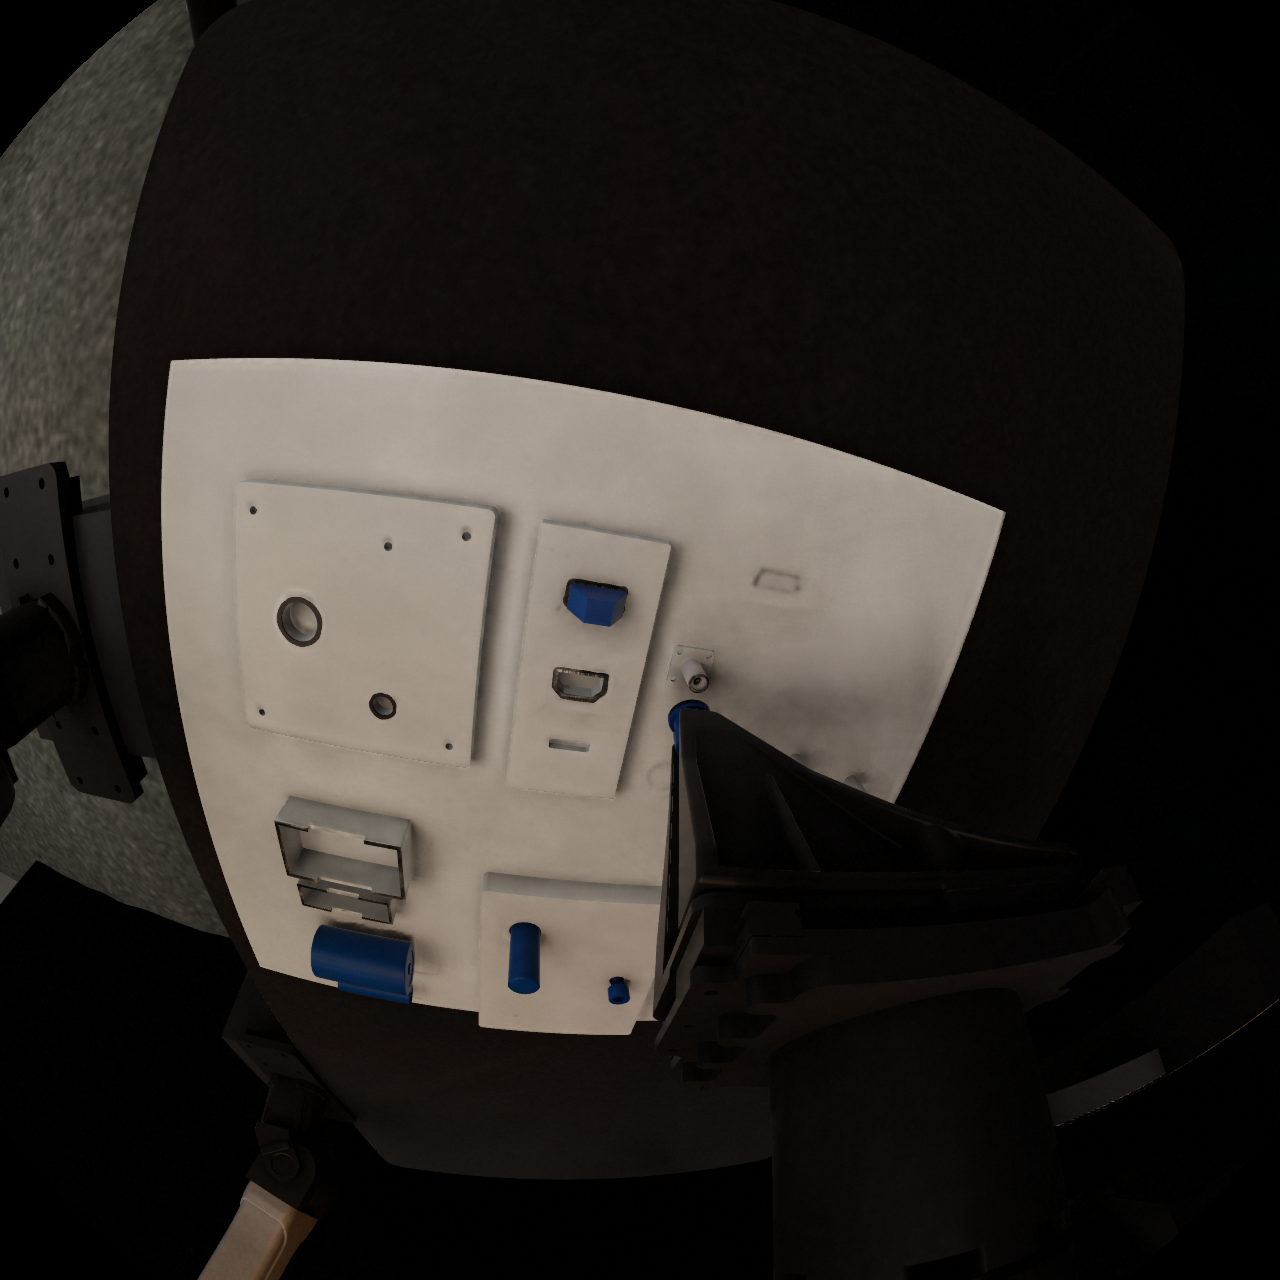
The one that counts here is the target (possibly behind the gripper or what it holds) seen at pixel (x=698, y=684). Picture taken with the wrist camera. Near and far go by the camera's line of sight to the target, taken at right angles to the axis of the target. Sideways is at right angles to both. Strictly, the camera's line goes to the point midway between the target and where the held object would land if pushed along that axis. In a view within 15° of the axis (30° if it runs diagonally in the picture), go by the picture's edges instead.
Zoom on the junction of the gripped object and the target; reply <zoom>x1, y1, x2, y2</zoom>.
<zoom>590, 600, 750, 760</zoom>
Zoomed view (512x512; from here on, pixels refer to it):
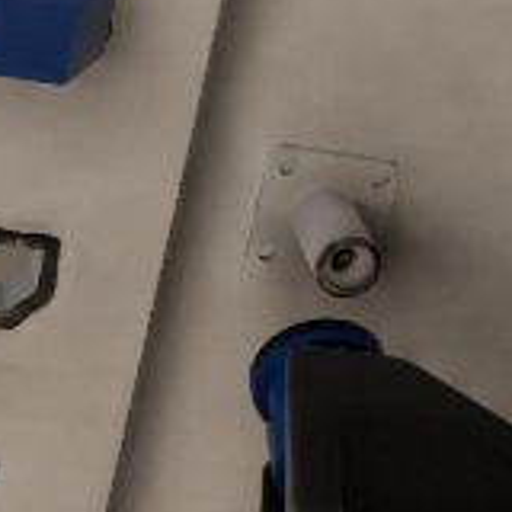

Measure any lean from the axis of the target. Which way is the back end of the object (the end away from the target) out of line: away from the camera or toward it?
Away from the camera
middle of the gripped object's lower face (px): [317, 369]
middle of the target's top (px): [348, 269]

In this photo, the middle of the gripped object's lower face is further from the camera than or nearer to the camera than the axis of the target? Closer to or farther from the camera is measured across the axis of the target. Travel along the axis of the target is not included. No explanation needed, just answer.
nearer
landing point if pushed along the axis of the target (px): [260, 229]

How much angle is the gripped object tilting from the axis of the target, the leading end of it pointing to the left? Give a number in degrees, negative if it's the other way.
-6

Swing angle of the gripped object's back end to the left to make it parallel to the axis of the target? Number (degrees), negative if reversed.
-6
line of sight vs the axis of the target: 30°

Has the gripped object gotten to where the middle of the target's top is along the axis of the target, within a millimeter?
no

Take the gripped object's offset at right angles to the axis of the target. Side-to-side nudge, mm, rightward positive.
7.8 mm

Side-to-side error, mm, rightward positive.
-7.8 mm
